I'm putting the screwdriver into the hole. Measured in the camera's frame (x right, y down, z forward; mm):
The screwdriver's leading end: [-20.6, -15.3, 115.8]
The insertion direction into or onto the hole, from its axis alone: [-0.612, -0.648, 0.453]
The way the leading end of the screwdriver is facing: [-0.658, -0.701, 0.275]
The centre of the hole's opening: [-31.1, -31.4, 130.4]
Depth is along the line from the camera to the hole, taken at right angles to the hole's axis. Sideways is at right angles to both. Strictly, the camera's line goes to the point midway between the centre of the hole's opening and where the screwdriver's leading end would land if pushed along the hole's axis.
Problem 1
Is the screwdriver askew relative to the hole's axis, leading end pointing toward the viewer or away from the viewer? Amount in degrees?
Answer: 11° toward
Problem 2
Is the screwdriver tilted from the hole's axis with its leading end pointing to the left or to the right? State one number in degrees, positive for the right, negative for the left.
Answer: 0
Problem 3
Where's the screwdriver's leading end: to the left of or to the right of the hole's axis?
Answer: left
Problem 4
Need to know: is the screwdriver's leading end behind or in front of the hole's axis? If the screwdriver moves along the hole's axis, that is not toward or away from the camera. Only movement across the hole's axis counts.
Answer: in front
